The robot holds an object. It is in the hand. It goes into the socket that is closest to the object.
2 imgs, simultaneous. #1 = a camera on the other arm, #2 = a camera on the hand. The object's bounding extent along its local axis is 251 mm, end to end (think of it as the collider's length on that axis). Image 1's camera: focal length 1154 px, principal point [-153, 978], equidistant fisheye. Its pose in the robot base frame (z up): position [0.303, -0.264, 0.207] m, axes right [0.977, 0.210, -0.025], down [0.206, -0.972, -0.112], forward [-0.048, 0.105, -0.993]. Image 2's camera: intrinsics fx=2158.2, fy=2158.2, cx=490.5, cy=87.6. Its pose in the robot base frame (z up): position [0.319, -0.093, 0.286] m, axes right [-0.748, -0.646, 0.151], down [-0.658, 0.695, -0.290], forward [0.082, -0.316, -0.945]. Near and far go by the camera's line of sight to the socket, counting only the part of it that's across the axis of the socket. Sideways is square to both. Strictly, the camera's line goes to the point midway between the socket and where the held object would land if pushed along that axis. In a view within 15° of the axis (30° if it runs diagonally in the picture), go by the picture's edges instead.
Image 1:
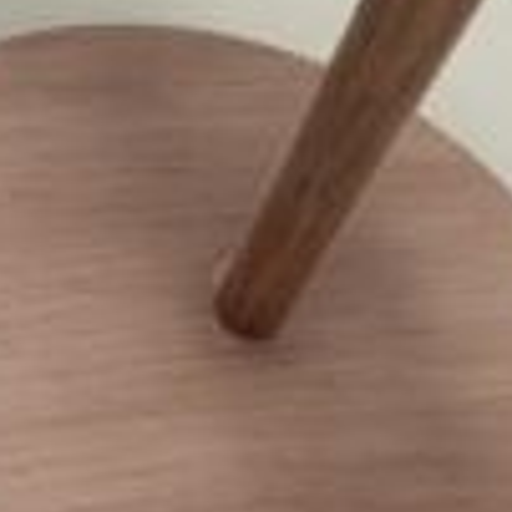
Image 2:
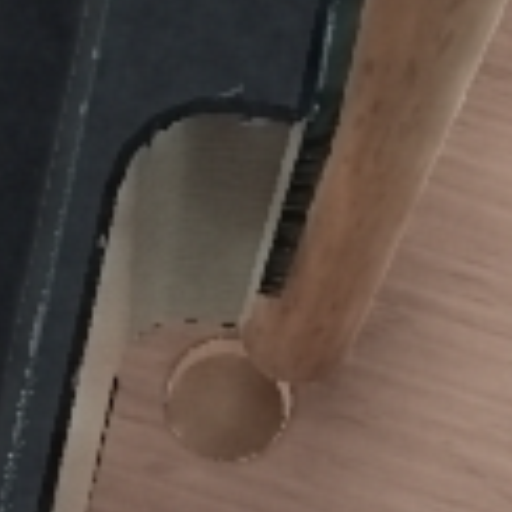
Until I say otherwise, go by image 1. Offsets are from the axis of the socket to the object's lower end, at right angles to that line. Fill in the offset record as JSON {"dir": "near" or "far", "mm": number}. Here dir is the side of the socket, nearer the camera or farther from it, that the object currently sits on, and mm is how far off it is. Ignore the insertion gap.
{"dir": "near", "mm": 9.5}

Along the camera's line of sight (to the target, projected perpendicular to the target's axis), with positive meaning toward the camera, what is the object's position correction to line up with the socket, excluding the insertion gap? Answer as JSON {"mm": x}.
{"mm": -9.5}

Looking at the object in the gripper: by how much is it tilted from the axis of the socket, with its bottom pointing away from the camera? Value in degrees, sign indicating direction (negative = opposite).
4

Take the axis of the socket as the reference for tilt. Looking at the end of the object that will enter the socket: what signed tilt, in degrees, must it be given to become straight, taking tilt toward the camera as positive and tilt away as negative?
4°

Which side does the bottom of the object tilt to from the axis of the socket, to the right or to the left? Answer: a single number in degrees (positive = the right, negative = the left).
-3
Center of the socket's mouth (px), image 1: [250, 278]
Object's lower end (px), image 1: [247, 313]
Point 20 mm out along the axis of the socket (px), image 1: [284, 198]
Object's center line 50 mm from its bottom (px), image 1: [358, 110]
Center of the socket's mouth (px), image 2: [229, 397]
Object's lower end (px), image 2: [296, 329]
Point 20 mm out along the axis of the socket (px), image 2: [236, 364]
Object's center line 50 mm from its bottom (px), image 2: [352, 170]
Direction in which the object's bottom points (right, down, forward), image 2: [-0.17, 0.36, 0.92]
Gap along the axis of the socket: 1.5 mm
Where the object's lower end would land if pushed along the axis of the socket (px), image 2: [295, 331]
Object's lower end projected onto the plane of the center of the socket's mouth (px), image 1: [245, 319]
